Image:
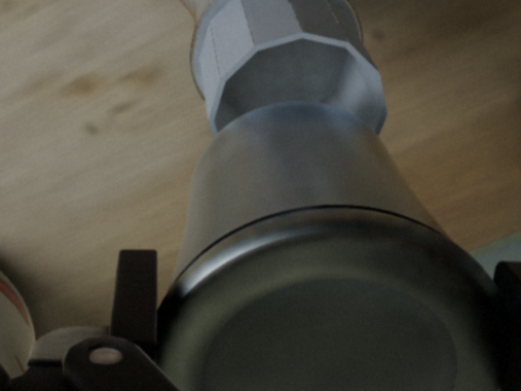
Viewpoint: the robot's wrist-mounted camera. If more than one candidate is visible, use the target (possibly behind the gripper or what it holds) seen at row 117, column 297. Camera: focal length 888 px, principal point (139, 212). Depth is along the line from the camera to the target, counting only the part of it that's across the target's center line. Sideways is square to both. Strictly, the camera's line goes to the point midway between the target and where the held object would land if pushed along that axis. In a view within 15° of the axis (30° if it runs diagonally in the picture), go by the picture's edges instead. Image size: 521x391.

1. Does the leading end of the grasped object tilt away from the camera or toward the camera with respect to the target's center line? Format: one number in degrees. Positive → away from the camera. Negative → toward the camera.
-1

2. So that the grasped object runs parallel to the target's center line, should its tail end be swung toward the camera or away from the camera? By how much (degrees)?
1 degree toward

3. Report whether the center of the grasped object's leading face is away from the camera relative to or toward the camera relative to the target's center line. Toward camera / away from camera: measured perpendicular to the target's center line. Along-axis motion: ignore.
Away

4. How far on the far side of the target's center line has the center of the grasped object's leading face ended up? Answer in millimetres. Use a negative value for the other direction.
13

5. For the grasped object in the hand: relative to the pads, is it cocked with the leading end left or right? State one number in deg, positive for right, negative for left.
1

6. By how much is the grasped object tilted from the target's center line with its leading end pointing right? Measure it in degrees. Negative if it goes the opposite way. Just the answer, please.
3

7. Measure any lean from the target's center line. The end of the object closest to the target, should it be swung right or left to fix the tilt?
It should be swung left.
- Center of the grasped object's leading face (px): (291, 191)
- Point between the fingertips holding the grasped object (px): (314, 289)
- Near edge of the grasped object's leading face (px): (263, 105)
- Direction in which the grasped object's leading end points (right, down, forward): [0.04, -0.55, 0.84]
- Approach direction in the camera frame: [0.00, -0.52, 0.85]
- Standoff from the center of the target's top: 10 mm
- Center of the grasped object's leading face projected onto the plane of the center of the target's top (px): (285, 171)
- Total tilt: 3 degrees
